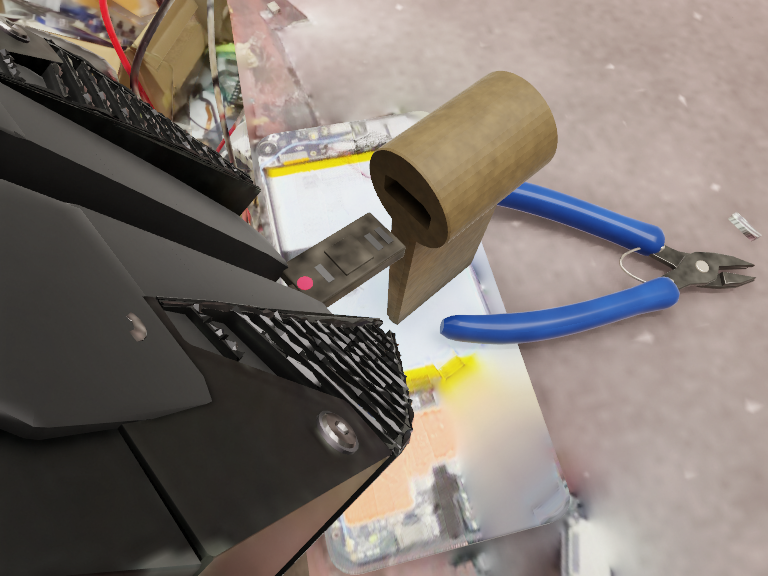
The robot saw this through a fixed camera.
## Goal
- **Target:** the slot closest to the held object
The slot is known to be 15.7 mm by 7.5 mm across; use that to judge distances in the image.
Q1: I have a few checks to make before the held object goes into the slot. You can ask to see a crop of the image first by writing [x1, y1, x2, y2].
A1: [300, 150, 510, 360]
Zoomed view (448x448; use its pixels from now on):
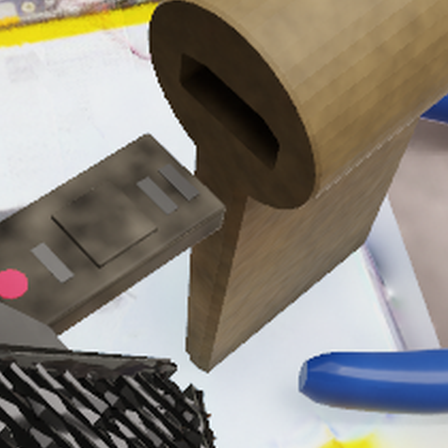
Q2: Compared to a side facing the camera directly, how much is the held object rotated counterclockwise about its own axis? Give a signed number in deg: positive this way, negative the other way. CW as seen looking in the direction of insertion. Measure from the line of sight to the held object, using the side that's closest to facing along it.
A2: 26.8
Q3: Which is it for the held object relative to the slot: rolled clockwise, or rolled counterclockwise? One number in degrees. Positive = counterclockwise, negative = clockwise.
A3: 2.1
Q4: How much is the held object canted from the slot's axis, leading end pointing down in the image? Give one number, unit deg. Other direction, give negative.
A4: 3.9
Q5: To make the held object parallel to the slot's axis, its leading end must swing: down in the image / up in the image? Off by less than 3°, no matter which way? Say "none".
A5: Up
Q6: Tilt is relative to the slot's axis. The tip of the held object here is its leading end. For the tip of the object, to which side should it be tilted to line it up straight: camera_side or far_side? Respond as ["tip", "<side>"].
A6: ["tip", "camera_side"]
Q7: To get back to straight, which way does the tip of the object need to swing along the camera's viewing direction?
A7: Toward the camera
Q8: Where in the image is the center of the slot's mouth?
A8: [228, 108]
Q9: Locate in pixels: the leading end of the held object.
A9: [186, 177]
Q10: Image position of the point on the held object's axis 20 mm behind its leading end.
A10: [39, 271]
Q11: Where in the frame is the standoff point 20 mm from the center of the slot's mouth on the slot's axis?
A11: [89, 211]
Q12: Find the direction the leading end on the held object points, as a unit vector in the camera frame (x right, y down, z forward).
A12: [0.75, -0.52, 0.42]
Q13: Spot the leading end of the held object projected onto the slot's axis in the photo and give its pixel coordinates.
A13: [169, 152]
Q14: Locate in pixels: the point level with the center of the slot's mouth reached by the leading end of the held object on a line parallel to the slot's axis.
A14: [244, 133]
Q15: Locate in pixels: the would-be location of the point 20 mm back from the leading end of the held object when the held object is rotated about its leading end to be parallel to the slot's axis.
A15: [42, 285]
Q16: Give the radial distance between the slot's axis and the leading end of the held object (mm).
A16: 3.3 mm
